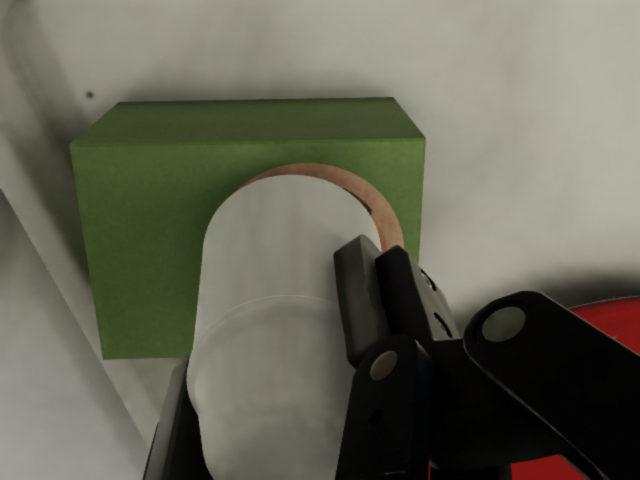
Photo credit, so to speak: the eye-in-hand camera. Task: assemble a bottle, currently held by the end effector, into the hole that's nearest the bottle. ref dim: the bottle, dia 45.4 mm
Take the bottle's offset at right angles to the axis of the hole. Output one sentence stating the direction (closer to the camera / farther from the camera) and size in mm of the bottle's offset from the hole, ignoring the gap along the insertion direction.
The bottle is 9 mm closer to the camera.
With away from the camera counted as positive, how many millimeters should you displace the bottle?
9 mm
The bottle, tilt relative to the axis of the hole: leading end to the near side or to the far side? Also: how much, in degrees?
near side, 7°
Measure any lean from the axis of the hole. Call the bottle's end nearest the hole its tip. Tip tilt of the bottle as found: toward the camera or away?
As found, the tip is tilted 7° toward the camera.
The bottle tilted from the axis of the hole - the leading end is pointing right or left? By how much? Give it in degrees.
right, 2°
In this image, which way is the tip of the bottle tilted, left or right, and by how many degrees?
Right, 2 degrees
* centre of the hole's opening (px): [306, 257]
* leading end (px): [292, 254]
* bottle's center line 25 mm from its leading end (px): [291, 311]
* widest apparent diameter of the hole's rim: 162 px
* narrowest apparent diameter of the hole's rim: 147 px
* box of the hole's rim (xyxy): [225, 180, 387, 328]
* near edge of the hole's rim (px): [303, 180]
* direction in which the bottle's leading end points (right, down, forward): [-0.02, -0.50, 0.87]
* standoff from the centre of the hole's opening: 18 mm
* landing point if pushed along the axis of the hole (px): [291, 228]
